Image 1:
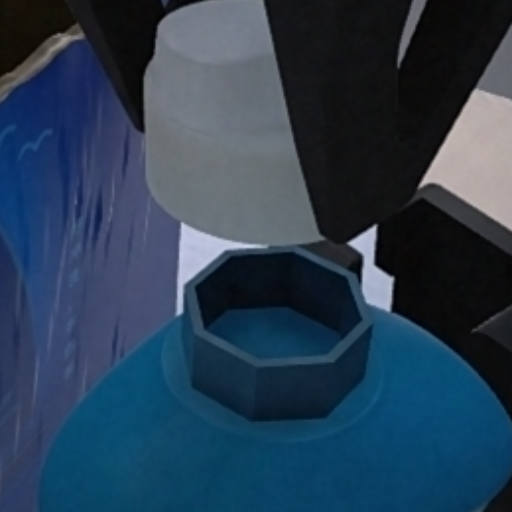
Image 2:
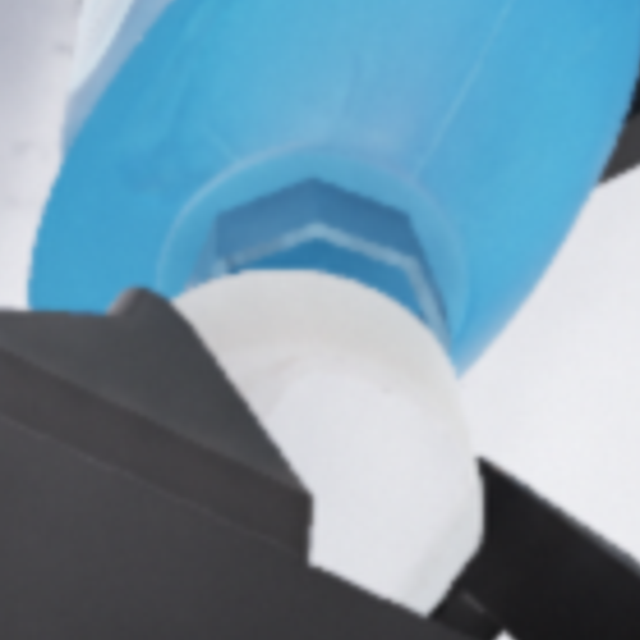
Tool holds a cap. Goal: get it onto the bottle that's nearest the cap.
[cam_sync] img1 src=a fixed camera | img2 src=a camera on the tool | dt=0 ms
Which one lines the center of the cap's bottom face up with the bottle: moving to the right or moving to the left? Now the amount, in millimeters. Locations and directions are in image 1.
3.3 mm right

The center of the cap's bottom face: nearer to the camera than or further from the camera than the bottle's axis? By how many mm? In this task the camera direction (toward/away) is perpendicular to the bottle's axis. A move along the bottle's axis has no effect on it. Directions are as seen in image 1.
3.1 mm further

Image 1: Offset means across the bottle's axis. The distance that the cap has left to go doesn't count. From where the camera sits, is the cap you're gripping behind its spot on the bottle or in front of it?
Behind

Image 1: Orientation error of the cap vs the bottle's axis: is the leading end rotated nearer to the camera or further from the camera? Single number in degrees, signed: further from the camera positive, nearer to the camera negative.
0

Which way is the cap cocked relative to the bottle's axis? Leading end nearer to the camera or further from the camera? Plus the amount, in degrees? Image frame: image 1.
0°

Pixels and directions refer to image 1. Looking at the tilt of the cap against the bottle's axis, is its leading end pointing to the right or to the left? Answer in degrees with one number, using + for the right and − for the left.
+1
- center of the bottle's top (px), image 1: (277, 303)
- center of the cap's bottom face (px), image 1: (265, 172)
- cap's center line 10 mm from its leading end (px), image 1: (270, 107)
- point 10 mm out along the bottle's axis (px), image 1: (283, 247)
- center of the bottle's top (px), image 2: (316, 347)
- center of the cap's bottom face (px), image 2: (282, 430)
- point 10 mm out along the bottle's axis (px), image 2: (321, 399)
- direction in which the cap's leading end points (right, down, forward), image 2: [-0.09, -0.50, 0.86]
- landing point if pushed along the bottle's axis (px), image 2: (277, 324)
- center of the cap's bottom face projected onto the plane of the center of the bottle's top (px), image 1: (254, 286)
